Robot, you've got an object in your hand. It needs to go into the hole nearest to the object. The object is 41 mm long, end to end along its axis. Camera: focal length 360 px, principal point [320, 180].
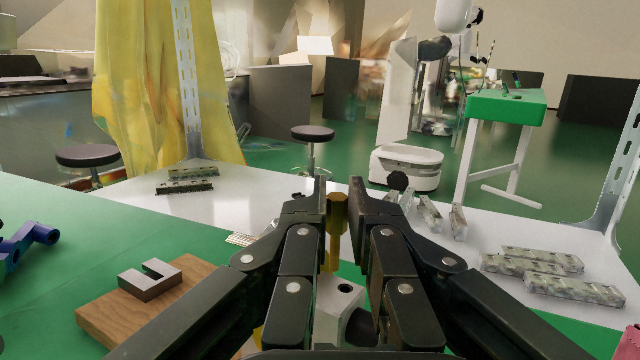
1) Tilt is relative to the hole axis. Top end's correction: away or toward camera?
away
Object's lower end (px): [333, 269]
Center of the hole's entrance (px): [345, 288]
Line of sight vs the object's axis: 54 degrees
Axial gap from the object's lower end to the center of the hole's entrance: 10.3 mm
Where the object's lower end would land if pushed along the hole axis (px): [332, 287]
